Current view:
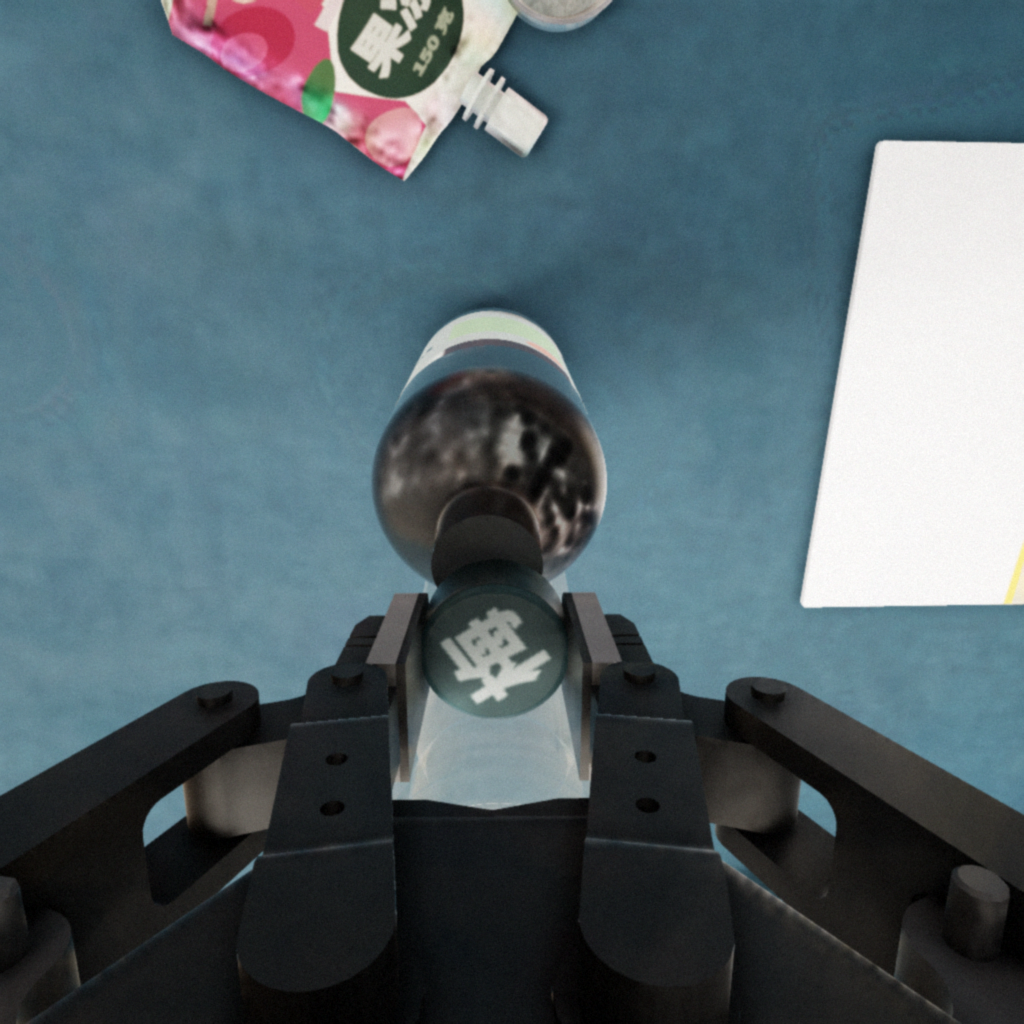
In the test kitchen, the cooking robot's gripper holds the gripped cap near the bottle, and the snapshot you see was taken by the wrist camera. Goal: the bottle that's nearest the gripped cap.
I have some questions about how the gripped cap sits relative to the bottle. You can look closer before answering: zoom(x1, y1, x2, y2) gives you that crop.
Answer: zoom(330, 430, 660, 760)
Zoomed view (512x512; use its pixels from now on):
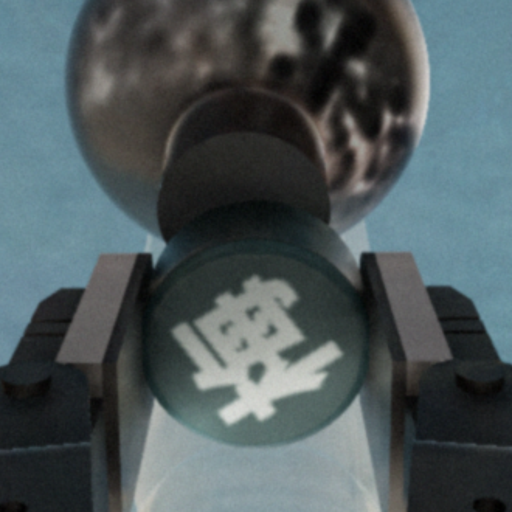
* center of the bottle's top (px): (244, 212)
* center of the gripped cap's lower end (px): (256, 300)
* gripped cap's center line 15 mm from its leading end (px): (255, 351)
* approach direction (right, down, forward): [-0.02, -0.38, 0.92]
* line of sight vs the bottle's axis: 27°
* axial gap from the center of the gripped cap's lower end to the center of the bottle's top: 4.3 mm
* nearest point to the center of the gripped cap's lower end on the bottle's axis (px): (243, 226)
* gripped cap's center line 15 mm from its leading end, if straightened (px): (256, 361)
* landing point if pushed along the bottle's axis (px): (256, 284)
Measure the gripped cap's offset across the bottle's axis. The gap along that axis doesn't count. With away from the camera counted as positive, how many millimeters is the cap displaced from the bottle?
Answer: 11.4 mm
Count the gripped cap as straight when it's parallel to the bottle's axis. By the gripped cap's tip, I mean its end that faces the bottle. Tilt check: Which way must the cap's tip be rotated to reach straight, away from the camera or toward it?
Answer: The tip must be rotated 5° toward the camera.
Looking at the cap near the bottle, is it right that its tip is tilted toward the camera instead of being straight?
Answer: No
